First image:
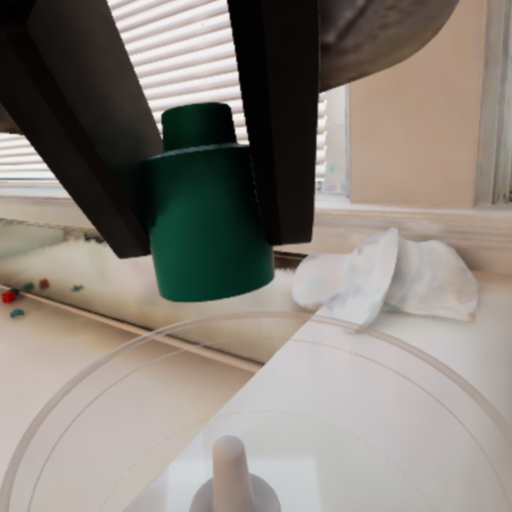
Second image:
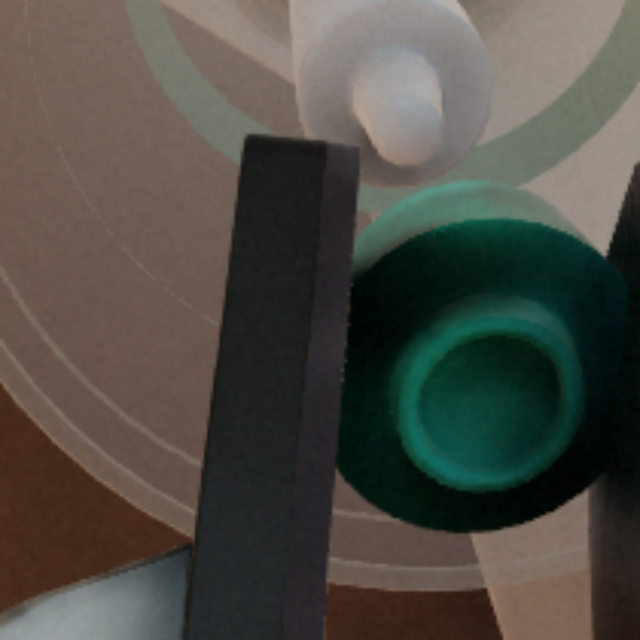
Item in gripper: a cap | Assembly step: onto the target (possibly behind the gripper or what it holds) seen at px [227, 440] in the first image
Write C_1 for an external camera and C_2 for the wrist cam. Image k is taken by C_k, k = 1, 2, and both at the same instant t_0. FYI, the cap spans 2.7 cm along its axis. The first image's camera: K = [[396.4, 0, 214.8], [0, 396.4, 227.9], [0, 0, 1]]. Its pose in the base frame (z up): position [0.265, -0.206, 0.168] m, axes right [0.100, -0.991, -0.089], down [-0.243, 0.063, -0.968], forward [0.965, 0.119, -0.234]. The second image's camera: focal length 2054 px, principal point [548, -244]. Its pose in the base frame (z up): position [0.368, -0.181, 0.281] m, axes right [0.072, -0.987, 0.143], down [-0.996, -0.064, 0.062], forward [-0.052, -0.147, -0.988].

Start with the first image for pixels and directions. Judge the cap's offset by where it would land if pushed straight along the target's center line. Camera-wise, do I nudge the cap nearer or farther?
farther
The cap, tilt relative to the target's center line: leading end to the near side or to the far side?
Near side
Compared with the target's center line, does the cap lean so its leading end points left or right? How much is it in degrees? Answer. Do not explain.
Right, 2 deg
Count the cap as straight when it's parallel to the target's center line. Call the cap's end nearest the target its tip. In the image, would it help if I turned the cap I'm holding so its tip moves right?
No
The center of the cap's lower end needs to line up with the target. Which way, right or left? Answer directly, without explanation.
Left
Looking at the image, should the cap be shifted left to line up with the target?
Yes
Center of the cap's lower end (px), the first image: [218, 286]
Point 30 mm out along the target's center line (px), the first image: [213, 289]
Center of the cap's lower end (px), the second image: [461, 304]
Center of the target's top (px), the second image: [408, 134]
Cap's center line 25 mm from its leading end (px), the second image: [489, 396]
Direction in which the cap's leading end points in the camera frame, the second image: [-0.11, 0.06, 0.99]
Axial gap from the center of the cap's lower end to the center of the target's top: 32.0 mm
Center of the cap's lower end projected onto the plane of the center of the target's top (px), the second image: [422, 179]
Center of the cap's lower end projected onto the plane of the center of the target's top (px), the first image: [234, 456]
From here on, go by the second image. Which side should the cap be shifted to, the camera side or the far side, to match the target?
The camera side, 4.0 mm.
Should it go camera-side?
Yes.
